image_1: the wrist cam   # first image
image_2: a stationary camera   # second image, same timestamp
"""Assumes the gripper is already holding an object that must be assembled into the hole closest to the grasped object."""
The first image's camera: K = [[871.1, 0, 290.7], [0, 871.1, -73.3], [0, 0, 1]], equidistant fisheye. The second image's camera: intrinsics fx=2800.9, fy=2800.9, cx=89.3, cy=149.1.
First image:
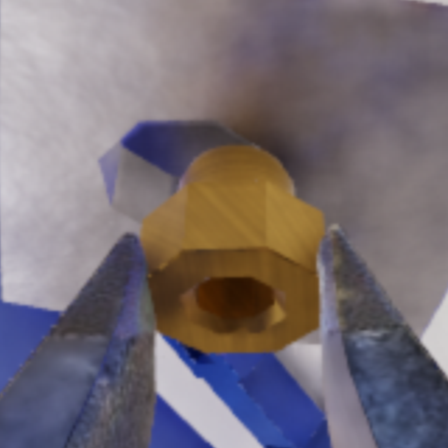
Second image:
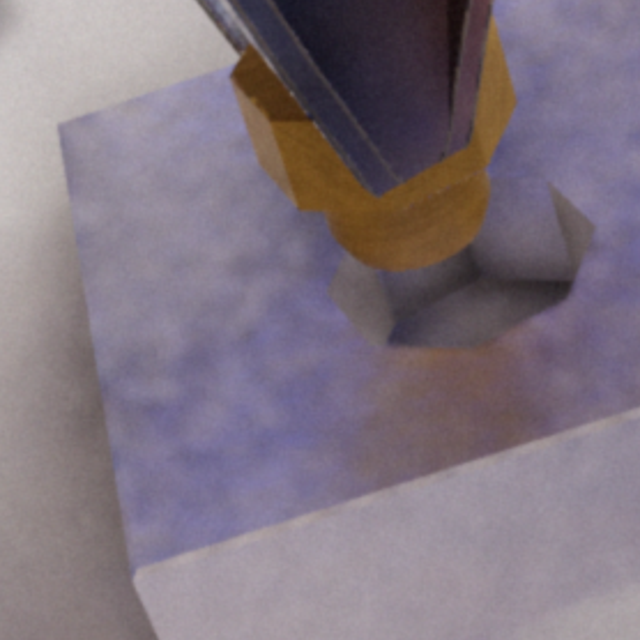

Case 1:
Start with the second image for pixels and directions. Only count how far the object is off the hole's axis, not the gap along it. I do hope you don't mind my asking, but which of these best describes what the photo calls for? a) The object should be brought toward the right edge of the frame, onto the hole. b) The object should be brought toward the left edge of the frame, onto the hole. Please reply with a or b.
a
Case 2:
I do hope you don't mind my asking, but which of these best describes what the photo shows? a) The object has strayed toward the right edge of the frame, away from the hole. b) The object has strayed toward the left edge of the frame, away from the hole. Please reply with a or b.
b
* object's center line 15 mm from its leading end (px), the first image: (235, 262)
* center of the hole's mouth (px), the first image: (187, 182)
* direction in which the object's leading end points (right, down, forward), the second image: [0.30, 0.79, 0.54]
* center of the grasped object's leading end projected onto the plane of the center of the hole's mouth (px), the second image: (416, 229)
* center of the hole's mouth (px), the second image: (459, 259)
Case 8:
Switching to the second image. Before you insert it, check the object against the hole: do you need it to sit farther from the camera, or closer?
Closer
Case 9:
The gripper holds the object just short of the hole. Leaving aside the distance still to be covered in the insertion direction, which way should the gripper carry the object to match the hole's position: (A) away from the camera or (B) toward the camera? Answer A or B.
B
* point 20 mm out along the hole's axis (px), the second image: (405, 93)
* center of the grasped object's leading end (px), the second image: (415, 226)
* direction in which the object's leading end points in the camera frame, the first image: [-0.03, -0.51, 0.86]
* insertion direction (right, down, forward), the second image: [0.32, 0.77, 0.55]
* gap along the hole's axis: 0 mm
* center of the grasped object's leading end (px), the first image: (236, 177)
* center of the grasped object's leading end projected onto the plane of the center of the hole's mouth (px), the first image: (236, 175)
